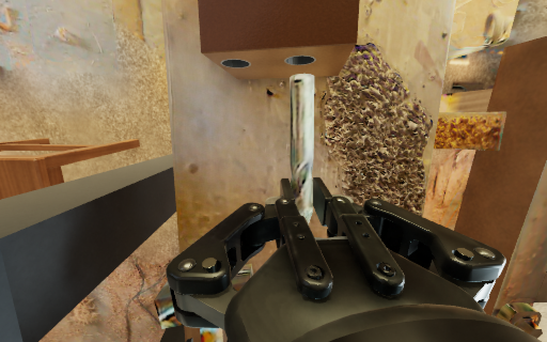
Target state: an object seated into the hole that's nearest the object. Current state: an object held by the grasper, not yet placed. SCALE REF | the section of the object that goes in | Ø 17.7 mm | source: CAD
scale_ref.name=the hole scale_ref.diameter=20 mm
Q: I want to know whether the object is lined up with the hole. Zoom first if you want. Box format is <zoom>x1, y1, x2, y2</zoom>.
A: <zoom>240, 40, 360, 160</zoom>
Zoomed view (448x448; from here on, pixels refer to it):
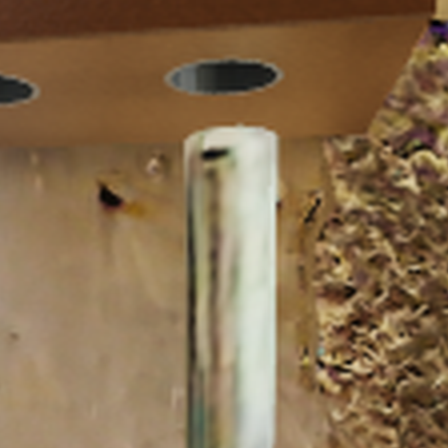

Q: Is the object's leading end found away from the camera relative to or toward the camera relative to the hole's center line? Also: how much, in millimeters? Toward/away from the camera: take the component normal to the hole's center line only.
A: Hard to tell from this view: probably between 1 mm toward and 10 mm away. I'd look again from closer, or from another side.

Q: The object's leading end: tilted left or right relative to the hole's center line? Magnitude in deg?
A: 1 deg left

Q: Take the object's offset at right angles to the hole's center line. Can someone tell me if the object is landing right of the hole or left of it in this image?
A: It's landing right of it.

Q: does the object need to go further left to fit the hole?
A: yes

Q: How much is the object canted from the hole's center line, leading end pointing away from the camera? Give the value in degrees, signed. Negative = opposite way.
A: 4

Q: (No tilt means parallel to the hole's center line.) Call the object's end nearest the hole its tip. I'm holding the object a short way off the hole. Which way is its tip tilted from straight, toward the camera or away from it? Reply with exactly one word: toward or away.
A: away

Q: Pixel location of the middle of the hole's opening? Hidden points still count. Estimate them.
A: (223, 78)

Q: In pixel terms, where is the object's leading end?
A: (230, 141)

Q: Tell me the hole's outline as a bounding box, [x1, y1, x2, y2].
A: [170, 61, 276, 93]

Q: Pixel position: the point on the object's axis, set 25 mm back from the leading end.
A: (230, 271)

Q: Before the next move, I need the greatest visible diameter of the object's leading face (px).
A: 92

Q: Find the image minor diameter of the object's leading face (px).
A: 28

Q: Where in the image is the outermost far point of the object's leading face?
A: (230, 154)

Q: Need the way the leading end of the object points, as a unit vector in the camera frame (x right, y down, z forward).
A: [-0.01, -0.99, -0.12]

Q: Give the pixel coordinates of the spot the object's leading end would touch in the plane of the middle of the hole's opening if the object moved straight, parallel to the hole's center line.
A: (232, 79)

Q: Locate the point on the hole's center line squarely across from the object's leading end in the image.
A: (222, 140)

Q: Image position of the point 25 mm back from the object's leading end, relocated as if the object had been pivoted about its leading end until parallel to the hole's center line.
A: (228, 272)

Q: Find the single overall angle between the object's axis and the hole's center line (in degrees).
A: 4
